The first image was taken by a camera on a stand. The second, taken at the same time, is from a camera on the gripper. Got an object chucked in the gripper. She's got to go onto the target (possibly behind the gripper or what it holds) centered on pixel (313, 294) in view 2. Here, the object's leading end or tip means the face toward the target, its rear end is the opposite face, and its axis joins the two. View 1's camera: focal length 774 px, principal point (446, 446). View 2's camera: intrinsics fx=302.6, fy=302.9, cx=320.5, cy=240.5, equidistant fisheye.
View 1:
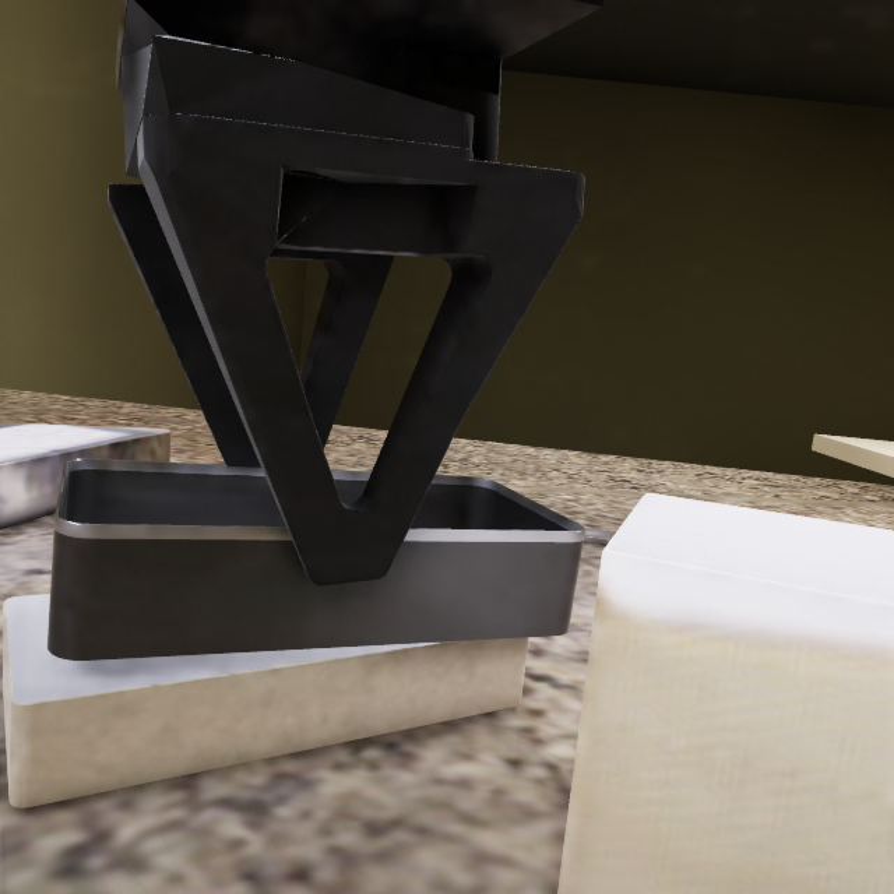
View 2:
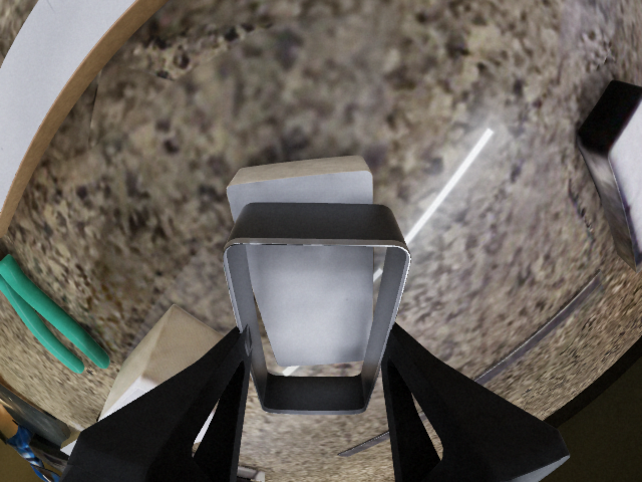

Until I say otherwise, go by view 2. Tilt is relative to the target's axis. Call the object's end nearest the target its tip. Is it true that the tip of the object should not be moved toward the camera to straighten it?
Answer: Yes
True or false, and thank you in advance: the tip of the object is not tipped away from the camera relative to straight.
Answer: True
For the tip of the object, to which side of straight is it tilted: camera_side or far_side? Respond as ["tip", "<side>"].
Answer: ["tip", "camera_side"]
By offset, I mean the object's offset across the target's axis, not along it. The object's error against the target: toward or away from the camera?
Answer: Away
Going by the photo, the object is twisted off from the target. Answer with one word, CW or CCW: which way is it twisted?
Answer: CW
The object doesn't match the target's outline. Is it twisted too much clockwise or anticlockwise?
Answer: clockwise
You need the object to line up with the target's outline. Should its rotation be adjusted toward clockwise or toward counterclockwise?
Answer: It should be adjusted toward counterclockwise.
